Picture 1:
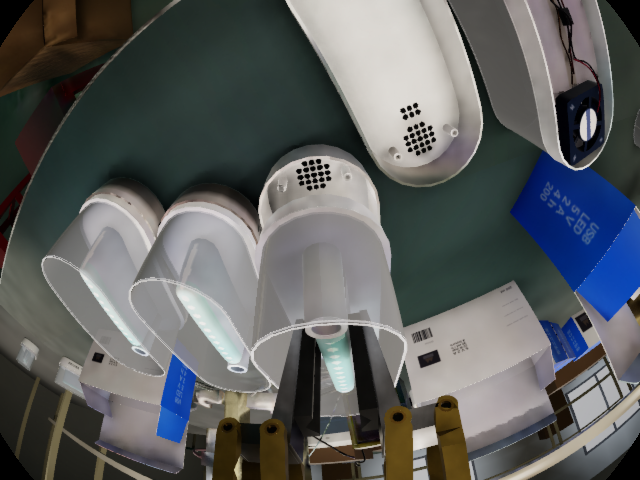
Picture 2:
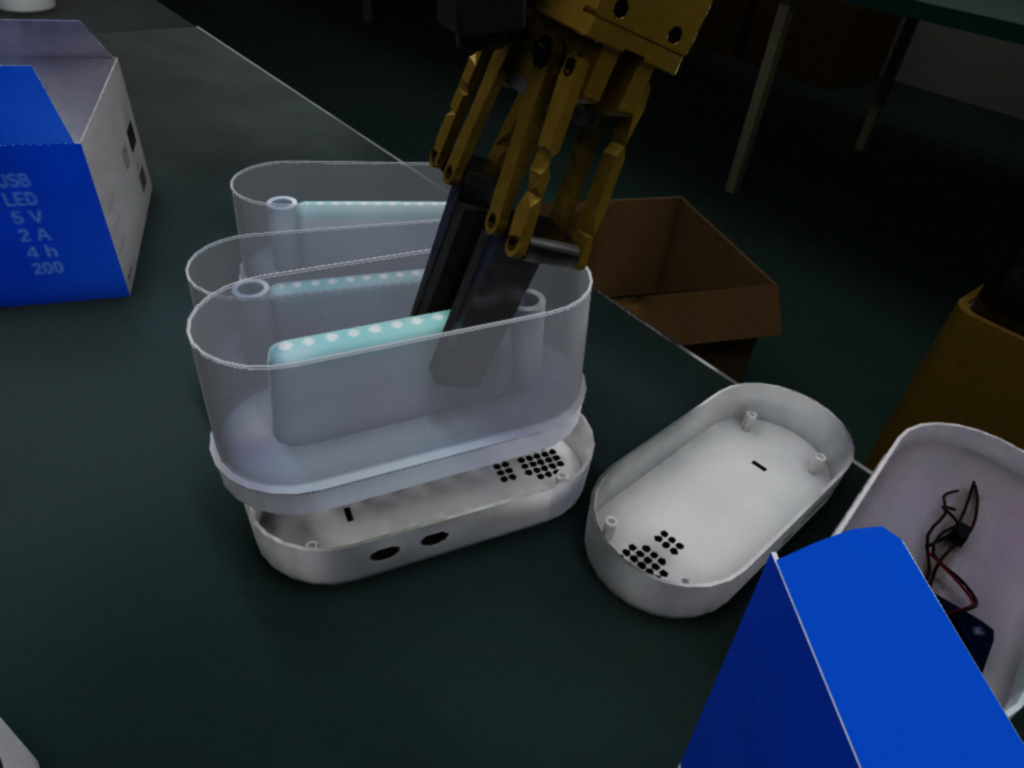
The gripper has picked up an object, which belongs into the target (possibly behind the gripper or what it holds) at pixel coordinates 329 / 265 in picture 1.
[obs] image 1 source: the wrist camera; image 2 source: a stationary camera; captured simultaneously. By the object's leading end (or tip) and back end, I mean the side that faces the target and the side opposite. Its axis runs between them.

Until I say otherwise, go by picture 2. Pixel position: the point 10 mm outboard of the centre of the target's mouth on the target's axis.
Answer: x=430, y=442
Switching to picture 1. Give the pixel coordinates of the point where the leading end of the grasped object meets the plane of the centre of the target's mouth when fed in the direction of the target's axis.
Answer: x=329, y=273
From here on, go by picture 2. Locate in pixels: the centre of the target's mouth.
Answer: x=430, y=456
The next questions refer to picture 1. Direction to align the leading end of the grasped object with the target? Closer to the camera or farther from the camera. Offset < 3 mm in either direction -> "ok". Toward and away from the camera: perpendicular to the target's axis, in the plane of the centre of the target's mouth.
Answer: Closer
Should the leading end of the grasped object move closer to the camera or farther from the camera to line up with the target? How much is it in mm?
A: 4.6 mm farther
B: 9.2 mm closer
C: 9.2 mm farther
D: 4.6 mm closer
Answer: B
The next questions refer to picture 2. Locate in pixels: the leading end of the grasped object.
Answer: x=412, y=425
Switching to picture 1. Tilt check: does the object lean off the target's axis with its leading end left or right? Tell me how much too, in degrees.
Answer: 0.9° right
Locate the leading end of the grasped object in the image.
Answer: x=332, y=295
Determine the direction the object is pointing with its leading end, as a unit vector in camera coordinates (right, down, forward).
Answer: [-0.04, -0.65, 0.76]
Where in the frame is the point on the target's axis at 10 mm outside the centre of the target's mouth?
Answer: x=330, y=274
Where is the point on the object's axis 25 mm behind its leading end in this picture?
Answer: x=334, y=324
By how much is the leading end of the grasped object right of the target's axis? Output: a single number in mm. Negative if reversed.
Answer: -0.8
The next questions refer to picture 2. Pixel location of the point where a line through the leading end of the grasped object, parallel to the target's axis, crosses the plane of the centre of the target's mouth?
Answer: x=412, y=459
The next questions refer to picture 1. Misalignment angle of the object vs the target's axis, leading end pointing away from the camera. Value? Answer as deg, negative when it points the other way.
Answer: -1.1
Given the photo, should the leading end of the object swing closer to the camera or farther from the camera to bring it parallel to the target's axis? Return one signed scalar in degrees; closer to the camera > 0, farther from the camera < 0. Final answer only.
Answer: -1.1
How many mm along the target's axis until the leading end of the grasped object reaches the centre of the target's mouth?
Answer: 23.6 mm
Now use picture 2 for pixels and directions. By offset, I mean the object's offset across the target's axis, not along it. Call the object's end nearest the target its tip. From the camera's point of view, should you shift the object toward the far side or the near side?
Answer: The far side
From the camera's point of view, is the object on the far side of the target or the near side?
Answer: The near side
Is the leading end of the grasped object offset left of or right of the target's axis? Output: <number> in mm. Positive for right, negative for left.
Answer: -9.1
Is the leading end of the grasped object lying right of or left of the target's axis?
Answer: Left
